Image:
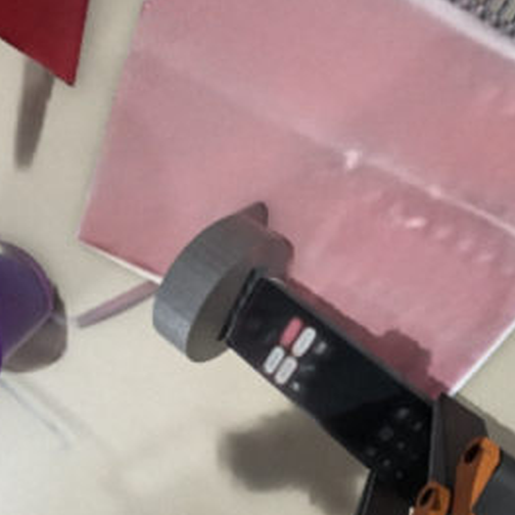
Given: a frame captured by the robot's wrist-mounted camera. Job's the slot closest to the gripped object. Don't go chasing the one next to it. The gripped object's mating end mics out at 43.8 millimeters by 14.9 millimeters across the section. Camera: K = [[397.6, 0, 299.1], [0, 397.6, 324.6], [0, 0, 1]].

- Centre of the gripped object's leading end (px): x=247, y=308
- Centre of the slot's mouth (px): x=242, y=303
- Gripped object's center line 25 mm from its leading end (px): x=282, y=336
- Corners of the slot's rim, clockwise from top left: x=251, y=268, x=270, y=264, x=234, y=333, x=214, y=343
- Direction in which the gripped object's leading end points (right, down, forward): [-0.75, -0.60, 0.27]
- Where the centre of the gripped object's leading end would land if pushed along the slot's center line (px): x=242, y=303
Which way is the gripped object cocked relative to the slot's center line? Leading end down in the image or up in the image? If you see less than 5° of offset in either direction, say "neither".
neither
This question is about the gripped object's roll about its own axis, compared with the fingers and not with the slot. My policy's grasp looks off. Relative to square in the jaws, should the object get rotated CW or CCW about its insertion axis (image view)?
CCW
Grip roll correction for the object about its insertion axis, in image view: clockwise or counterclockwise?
counterclockwise
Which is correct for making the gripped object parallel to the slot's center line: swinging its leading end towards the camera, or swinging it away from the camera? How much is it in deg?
3° towards
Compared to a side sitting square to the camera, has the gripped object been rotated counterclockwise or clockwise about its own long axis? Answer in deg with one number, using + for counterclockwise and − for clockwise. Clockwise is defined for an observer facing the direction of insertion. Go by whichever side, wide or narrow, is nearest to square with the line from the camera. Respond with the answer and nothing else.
25
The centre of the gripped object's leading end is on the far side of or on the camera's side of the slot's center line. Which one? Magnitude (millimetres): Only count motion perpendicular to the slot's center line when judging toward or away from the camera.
Unclear from this view: probably between 3.0 mm to the camera's side and 10.0 mm to the far side. A closer look or another angle would help.
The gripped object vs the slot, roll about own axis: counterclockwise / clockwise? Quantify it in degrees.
5° clockwise
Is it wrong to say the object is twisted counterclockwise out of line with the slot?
Yes
